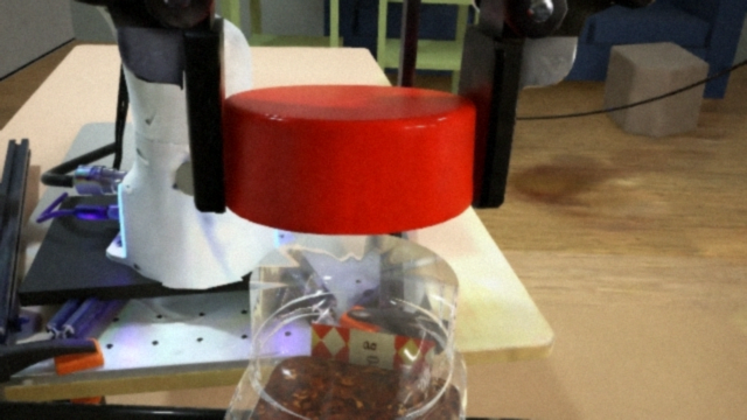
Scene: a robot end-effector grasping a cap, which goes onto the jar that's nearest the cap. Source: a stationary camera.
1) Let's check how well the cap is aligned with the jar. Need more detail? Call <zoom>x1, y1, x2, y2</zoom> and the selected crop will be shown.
<zoom>190, 0, 610, 420</zoom>
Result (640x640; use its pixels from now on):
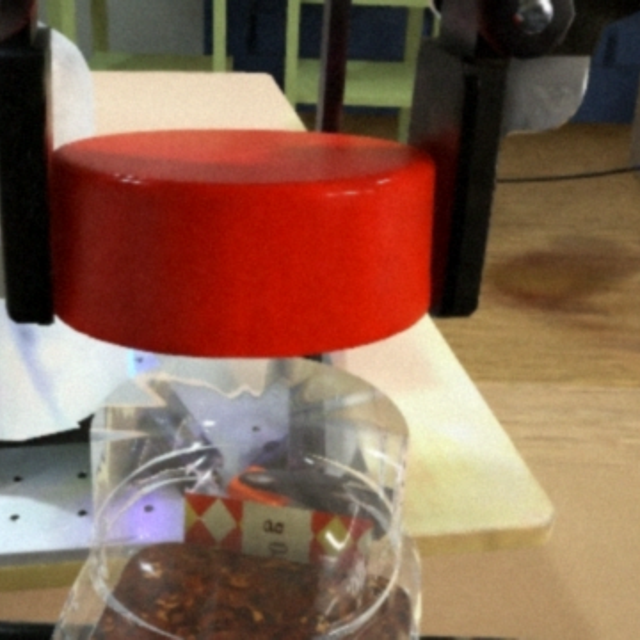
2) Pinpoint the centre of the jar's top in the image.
(250, 425)
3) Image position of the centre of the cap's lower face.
(240, 298)
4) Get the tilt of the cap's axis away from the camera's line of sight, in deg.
74°
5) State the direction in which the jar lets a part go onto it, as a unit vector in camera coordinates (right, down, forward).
[-0.03, 0.90, 0.44]
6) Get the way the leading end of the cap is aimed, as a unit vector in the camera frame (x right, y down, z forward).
[-0.02, 0.96, 0.29]
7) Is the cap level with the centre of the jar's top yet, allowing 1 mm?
no
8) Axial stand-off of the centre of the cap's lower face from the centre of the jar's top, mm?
21.5 mm
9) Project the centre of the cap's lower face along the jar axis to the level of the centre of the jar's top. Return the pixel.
(238, 421)
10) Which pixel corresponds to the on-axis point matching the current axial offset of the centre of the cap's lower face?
(253, 302)
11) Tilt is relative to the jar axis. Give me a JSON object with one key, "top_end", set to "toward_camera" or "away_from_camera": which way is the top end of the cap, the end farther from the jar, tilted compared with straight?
{"top_end": "away_from_camera"}
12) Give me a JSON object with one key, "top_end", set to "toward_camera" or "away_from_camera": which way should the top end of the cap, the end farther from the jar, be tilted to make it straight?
{"top_end": "toward_camera"}
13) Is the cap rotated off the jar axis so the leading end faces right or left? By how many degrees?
right, 1°
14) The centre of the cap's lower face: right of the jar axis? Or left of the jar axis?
left
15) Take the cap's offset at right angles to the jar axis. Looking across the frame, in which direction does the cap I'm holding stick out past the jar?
To the left.
